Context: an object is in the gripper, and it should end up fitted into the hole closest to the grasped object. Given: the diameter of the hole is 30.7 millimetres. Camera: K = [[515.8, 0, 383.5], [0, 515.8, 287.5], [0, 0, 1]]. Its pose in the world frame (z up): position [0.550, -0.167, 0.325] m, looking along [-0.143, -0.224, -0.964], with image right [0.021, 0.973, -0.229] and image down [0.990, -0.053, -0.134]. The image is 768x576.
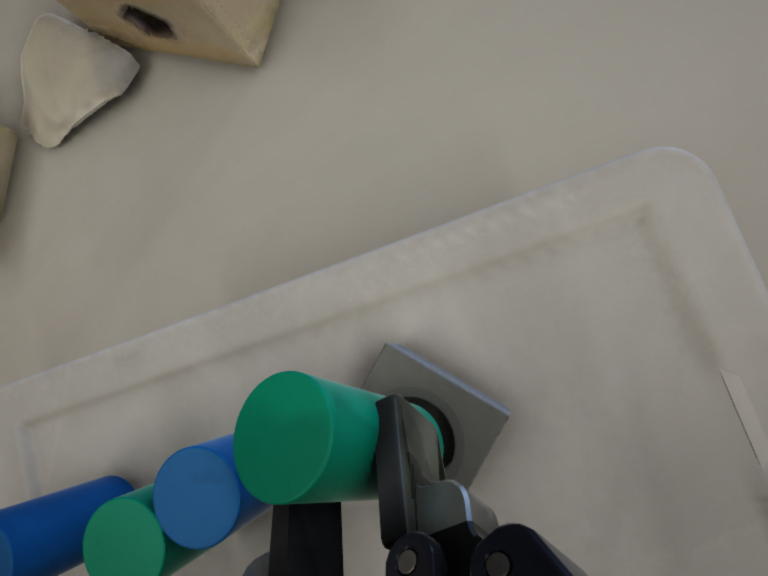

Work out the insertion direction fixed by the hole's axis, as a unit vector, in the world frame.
[0.00, 0.00, -1.00]
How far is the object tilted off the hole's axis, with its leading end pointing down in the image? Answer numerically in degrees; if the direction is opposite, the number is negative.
11.2
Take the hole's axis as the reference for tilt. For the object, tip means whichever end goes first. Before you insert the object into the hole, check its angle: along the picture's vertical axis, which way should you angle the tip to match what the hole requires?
Up
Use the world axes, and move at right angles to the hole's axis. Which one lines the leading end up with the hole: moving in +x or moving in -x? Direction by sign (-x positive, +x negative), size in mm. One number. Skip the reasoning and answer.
0.4
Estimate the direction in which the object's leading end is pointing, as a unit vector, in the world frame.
[0.20, 0.29, -0.94]
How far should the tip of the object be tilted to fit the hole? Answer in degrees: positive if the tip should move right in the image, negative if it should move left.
-17.0°
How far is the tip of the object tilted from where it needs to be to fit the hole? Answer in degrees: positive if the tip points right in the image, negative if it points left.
+17.0°
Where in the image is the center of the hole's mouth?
(409, 442)
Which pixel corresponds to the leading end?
(401, 449)
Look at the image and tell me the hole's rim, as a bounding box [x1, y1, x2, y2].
[366, 396, 454, 489]
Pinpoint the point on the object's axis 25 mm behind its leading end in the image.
(360, 444)
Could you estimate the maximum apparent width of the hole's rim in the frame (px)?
94
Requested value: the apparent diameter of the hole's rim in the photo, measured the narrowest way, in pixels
87
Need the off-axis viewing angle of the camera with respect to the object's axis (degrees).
28.2
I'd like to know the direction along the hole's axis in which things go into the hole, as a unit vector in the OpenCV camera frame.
[0.23, 0.13, 0.96]
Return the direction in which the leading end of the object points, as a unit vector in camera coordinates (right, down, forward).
[0.50, 0.31, 0.81]
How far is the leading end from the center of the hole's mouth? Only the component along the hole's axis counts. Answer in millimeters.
Hard to tell from nearly end-on: about 5 to 24 mm. A side view would help.
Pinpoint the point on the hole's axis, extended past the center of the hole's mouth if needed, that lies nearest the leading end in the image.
(402, 448)
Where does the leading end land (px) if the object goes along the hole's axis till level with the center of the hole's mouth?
(408, 443)
